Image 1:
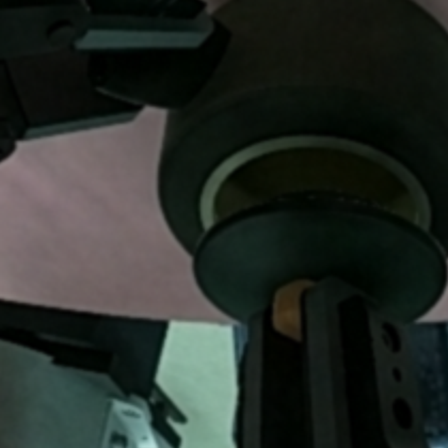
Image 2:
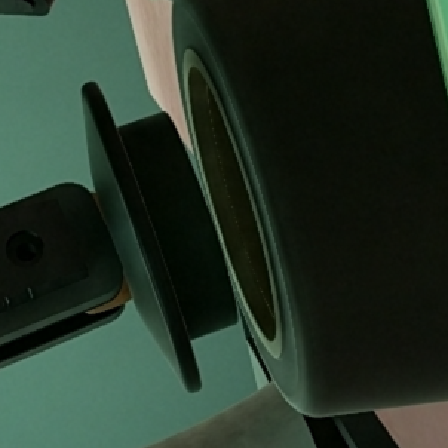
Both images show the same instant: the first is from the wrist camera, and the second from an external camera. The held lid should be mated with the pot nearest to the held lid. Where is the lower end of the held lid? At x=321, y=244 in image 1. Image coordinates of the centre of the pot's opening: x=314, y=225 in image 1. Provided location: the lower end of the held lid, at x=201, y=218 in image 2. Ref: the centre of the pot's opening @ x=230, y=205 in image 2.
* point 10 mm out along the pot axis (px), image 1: x=312, y=256
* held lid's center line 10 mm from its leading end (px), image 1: x=320, y=277
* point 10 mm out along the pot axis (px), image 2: x=179, y=219
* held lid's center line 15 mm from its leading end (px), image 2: x=125, y=244
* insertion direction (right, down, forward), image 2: [0.96, -0.28, 0.07]
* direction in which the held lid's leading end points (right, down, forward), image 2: [0.94, -0.33, 0.05]
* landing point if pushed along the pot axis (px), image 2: x=232, y=208
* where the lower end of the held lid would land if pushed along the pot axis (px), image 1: x=322, y=225
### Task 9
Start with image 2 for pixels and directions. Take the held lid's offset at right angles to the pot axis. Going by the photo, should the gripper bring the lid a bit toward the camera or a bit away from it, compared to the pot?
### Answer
A bit away from the camera, 2.0 mm.
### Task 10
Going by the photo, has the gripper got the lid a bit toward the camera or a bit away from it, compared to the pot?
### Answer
A bit toward the camera, 2.0 mm.
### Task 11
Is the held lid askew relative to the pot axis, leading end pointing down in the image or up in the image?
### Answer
up
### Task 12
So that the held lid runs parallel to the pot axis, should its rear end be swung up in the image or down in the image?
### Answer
up
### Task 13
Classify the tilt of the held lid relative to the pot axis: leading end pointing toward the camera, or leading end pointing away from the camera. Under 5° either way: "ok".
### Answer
ok
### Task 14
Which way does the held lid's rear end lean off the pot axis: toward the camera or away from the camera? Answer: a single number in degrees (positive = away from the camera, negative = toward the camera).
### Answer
1
